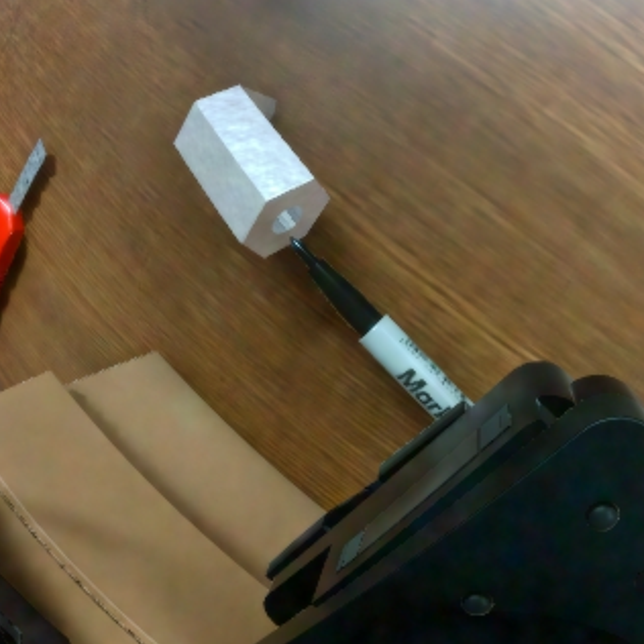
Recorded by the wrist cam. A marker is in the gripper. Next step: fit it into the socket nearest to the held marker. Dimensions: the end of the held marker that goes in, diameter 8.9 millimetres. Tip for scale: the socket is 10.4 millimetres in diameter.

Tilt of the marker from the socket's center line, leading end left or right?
Left
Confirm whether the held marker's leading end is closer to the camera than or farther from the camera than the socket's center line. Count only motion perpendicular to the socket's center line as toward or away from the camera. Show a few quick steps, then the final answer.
Leading end at (290, 237), socket at (287, 220)
Gap along the axis ≈ 3.5 mm
Pushed straight in, it lands at (284, 229)
Its miss has a component of 4.7 px farther from the camera
Scale that way ≈ 1.66 px/mm
Offset = 4.7 / 1.66 = 2.8 mm
Answer: Farther
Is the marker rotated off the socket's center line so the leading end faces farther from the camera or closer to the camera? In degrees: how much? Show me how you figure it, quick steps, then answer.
If it were straight, the marker would be seen about 62° from end-on
It's seen about 80° from end-on
Its back end leans 80 - 62 = 18° farther from the camera, so its leading end points closer to the camera
Answer: Closer, 18°
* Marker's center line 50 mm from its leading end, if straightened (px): (400, 371)
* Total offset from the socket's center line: 3.7 mm
